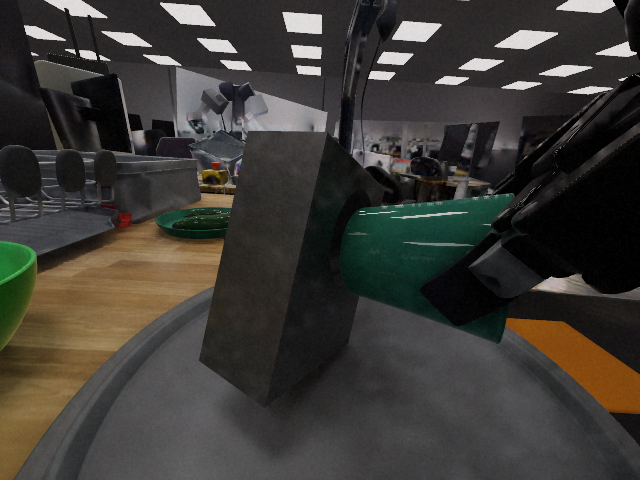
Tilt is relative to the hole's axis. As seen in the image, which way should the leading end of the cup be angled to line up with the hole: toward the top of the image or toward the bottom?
top
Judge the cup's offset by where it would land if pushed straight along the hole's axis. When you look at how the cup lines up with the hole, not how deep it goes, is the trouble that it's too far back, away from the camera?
Yes
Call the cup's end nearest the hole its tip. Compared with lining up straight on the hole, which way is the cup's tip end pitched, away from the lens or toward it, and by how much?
Away from the lens, 4°
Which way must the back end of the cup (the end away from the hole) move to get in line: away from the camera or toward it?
Away from the camera
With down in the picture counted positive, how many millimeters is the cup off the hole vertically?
6.6 mm
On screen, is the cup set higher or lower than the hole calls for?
lower
